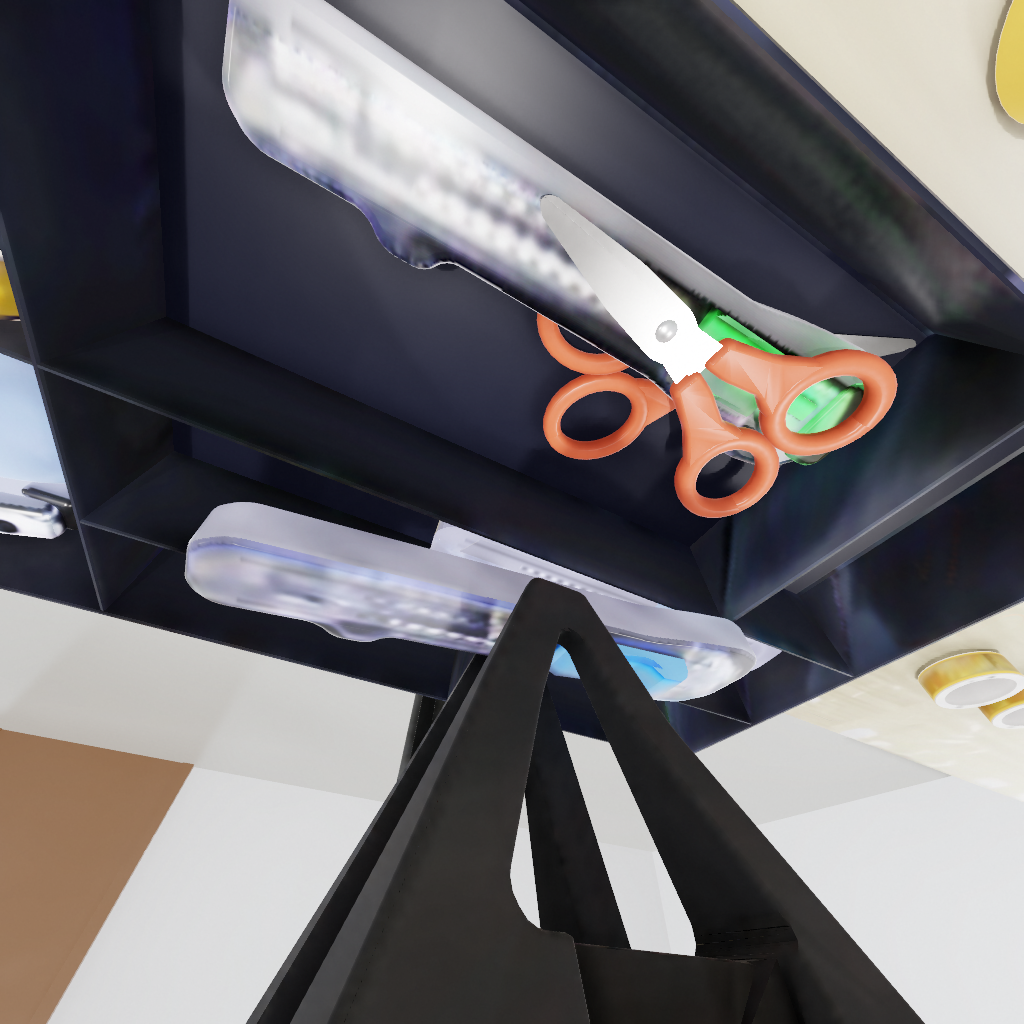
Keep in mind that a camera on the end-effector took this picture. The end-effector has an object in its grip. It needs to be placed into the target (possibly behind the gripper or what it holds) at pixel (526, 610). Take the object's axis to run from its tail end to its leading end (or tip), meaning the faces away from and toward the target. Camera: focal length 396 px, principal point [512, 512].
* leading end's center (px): [517, 612]
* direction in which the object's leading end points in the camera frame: [-0.07, -0.66, 0.75]
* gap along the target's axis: 9.0 mm
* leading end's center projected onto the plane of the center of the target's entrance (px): [517, 586]
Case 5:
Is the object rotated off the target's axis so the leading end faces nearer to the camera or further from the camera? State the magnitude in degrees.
nearer, 2°
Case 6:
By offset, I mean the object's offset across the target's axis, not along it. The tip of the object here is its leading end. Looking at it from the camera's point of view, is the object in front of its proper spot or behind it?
front
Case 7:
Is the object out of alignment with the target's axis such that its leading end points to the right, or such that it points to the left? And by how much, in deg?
left, 5°
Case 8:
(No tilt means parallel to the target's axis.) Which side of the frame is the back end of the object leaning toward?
Right
